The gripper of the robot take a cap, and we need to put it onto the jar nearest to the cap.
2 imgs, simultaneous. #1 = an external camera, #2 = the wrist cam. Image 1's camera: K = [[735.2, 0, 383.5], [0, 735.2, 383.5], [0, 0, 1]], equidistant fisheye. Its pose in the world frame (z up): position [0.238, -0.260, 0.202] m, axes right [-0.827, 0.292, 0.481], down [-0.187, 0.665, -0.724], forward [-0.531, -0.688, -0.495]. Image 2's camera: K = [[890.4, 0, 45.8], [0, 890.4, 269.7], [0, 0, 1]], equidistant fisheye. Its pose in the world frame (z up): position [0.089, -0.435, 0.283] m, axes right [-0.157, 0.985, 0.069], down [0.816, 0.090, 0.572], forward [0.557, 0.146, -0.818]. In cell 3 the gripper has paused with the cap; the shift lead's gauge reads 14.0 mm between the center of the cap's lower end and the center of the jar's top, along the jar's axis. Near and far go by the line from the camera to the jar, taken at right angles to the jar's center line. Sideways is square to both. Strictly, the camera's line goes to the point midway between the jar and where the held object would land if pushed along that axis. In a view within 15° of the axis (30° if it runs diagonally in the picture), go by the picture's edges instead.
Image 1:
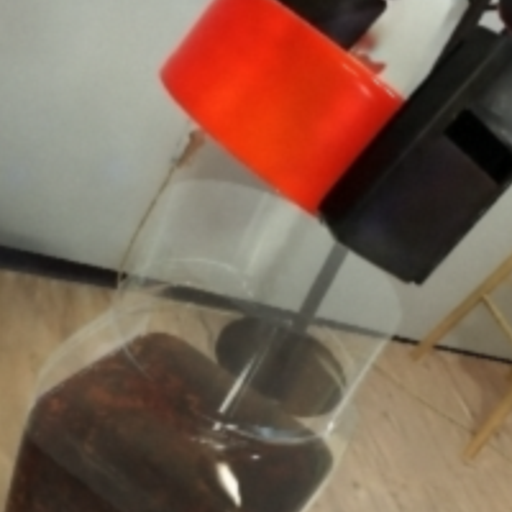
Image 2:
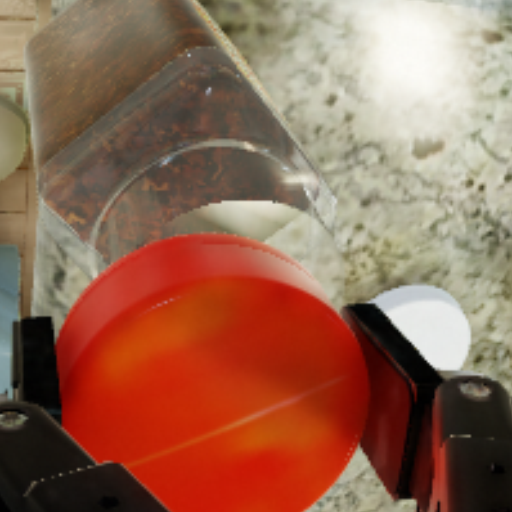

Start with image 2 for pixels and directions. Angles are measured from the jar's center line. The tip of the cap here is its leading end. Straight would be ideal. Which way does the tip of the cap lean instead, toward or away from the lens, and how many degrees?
Away from the lens, 13.4°
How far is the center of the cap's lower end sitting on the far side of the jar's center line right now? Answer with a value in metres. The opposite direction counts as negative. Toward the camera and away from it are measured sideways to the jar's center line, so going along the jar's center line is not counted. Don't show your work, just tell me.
0.0003
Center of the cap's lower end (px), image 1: [283, 159]
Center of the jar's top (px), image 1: [283, 252]
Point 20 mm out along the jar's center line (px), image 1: [333, 159]
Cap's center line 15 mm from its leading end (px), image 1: [335, 95]
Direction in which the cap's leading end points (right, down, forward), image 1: [-0.63, 0.71, 0.31]
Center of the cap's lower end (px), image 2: [198, 368]
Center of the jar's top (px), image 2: [228, 306]
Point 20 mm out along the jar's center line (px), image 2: [253, 371]
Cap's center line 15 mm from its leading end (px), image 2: [213, 407]
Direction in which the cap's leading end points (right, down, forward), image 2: [-0.03, -0.37, 0.93]
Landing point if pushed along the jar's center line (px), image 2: [184, 322]
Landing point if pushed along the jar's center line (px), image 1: [252, 222]
